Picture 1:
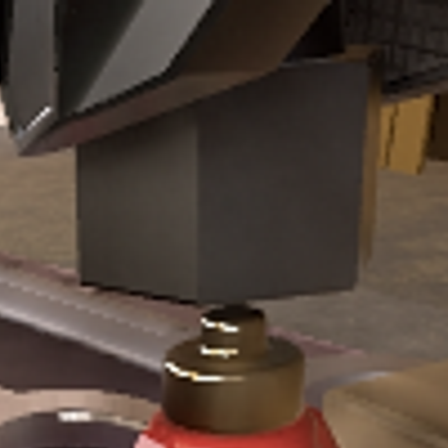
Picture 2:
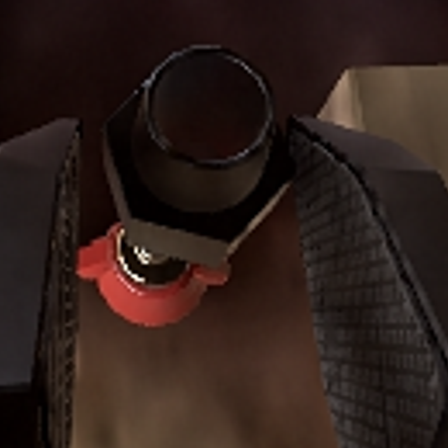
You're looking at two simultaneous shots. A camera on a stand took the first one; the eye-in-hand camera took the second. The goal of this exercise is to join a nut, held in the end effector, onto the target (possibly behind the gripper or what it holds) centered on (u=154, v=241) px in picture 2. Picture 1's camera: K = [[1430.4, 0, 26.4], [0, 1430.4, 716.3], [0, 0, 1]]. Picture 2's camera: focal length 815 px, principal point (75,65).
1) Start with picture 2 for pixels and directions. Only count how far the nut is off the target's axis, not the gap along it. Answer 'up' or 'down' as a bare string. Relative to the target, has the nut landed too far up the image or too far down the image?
up
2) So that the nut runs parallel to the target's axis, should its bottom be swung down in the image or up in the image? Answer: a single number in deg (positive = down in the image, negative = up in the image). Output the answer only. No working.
-1
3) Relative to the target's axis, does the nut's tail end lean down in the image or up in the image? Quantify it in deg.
up, 1°
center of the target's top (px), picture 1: (233,311)
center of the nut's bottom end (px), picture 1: (228,272)
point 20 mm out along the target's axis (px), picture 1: (238,18)
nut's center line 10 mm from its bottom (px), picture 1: (230,141)
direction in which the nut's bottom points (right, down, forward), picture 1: [0.05, 0.88, 0.48]
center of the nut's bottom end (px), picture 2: (187,183)
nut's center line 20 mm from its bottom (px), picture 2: (201,135)
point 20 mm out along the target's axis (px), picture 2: (159,208)
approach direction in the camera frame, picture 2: [0.06, 0.39, 0.92]
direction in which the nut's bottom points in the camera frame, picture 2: [0.04, 0.42, 0.91]
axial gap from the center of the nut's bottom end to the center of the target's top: 0.06 cm
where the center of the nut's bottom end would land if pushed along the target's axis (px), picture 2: (187,184)
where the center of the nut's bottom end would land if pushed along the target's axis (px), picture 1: (228,280)
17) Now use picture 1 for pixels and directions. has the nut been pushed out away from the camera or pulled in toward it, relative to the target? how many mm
pushed out away from the camera, 9.5 mm
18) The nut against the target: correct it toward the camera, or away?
toward the camera
